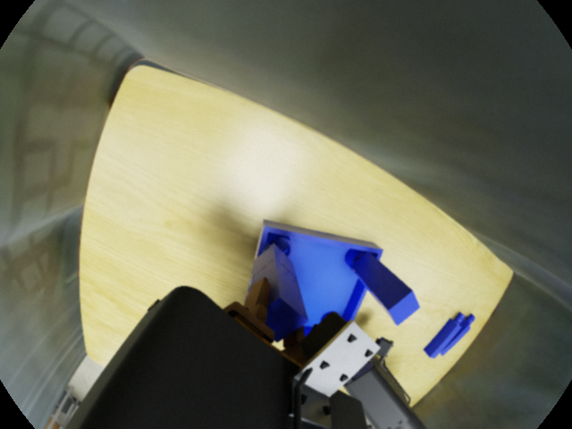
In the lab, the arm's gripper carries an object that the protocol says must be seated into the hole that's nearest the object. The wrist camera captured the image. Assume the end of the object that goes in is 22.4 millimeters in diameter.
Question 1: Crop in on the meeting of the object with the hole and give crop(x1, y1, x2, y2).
crop(210, 210, 310, 310)
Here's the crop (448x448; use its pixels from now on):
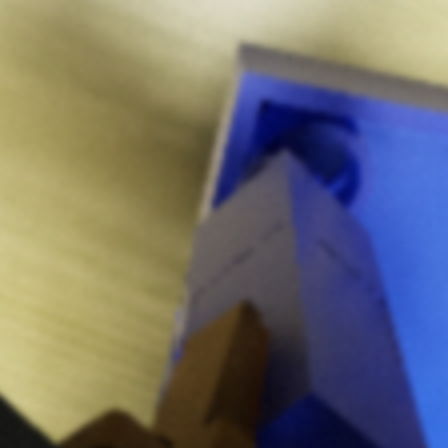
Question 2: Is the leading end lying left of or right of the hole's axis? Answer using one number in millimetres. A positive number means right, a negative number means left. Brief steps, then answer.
Leading end at (278, 189), hole at (314, 179)
Gap along the axis ≈ 0.8 mm
Pushed straight in, it lands at (278, 188)
Its miss has a component of 36.8 px left
Scale that way ≈ 3.85 px/mm
Offset = 36.8 / 3.85 = 9.6 mm
Answer: -9.6
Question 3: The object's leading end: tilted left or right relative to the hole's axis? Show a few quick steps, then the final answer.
Leading end at (278, 189)
50 mm back along its center line: (286, 280)
If it were straight, that would be at (294, 280)
The difference has a component of 8.1 px left
At about 4.68 px/mm, that's 8.1 / 4.68 = 1.7 mm
Its tail end leans asin(1.7 / 50) = 2° that way, so its leading end points right
Answer: right
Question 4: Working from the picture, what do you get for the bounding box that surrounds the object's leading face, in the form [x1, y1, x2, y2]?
[240, 153, 317, 225]
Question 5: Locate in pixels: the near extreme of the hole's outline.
(305, 136)
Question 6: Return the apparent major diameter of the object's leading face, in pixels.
78
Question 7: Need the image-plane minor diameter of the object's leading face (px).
72
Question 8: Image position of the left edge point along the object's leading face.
(240, 197)
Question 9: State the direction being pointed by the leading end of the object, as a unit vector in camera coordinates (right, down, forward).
[-0.09, -0.23, 0.97]
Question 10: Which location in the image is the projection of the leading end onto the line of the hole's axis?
(314, 180)
